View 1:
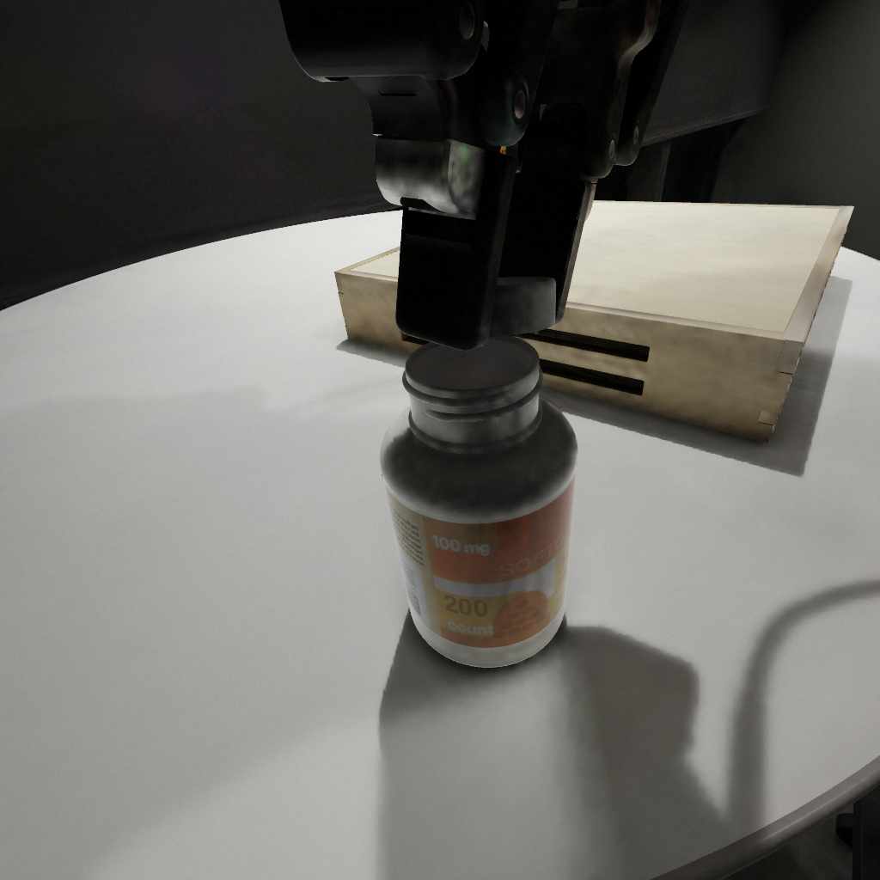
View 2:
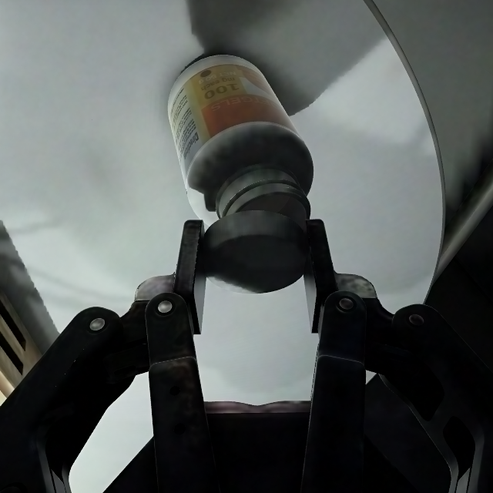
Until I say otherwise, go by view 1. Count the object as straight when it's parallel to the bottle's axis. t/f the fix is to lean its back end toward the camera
true

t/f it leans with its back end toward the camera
false

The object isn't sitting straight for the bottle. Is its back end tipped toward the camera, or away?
Away

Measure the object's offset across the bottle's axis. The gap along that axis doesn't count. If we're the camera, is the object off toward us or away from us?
away from us

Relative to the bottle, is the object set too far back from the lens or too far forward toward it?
Too far back from the lens, 7.8 mm.

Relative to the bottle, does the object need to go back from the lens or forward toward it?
Forward toward the lens, 7.8 mm.

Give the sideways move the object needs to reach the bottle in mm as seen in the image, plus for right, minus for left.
-2.1 mm
